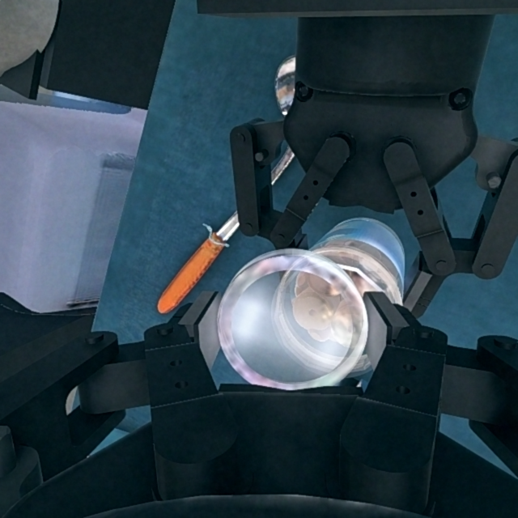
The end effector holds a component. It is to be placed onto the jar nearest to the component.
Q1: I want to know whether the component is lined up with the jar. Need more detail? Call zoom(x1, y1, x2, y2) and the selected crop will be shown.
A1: zoom(200, 110, 510, 420)
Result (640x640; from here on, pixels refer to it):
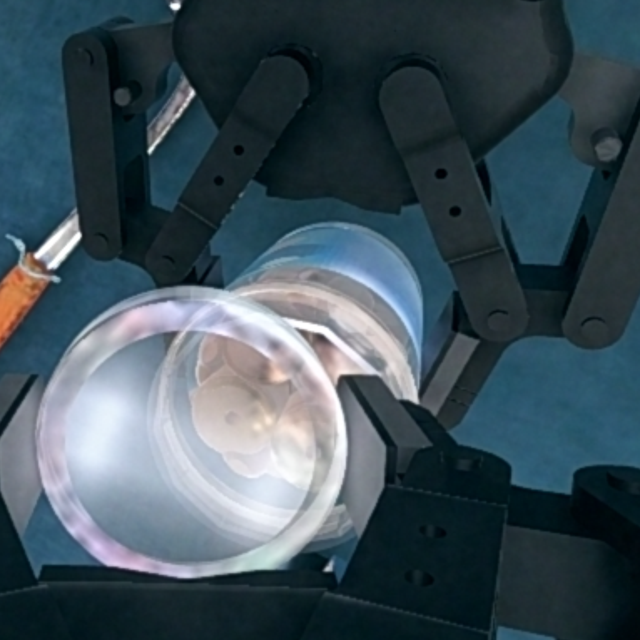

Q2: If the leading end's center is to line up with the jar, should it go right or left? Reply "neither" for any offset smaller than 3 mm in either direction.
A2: Right

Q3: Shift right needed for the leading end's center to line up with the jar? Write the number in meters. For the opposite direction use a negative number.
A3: 0.0129

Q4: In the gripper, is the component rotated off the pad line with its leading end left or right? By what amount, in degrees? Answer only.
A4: 1° right

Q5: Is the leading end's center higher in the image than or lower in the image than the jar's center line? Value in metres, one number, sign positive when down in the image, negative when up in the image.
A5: -0.0034

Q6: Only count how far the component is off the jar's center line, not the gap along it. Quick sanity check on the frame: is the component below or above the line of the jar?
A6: Above
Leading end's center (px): (188, 429)
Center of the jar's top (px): (266, 433)
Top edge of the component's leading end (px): (191, 286)
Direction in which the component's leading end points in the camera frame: [0.10, -0.20, 0.97]
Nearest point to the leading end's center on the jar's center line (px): (255, 455)
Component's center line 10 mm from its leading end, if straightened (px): (173, 449)
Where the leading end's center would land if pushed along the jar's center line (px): (203, 409)
